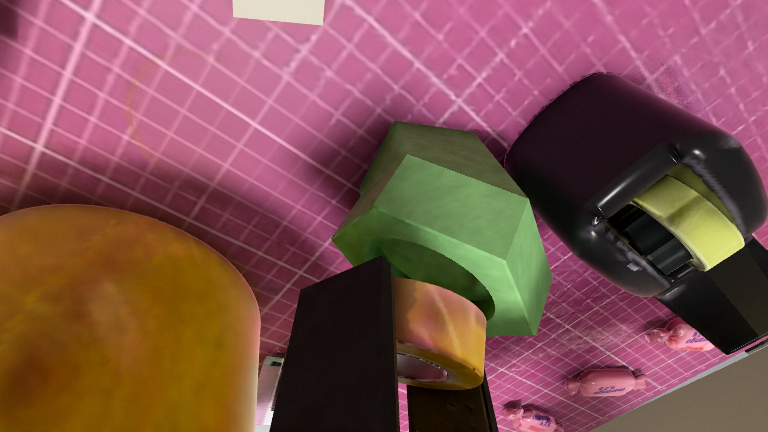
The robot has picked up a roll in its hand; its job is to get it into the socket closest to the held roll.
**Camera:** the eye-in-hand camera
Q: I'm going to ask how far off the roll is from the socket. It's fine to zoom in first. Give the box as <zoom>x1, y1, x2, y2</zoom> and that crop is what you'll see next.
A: <zoom>310, 120, 610, 420</zoom>
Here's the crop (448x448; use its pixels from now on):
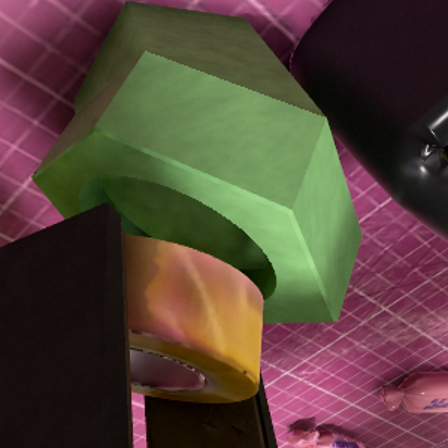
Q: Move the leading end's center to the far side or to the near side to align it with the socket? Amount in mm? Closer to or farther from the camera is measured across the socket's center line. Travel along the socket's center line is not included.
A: far side, 4.5 mm
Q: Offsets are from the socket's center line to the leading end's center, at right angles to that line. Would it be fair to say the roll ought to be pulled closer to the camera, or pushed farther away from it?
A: pushed
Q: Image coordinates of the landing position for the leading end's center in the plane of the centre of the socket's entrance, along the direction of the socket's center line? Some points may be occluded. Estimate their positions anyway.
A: (172, 235)
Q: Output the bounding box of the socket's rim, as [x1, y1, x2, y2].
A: [78, 176, 276, 304]
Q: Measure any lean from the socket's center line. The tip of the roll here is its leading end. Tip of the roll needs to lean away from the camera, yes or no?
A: No
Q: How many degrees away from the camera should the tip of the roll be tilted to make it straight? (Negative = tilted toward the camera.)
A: -2°
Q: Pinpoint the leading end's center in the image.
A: (147, 285)
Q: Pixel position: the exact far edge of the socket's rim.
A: (154, 278)
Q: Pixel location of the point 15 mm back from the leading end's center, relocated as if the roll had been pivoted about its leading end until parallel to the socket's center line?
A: (112, 355)
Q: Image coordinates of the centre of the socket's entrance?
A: (170, 245)
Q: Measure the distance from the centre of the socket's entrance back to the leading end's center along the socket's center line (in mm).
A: 12.2 mm
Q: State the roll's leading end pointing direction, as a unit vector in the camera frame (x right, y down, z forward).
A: [0.21, -0.80, 0.56]
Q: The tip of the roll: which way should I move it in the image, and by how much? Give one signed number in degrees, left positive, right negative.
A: -15°
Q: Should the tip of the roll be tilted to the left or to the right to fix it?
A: The tip should be tilted to the right.
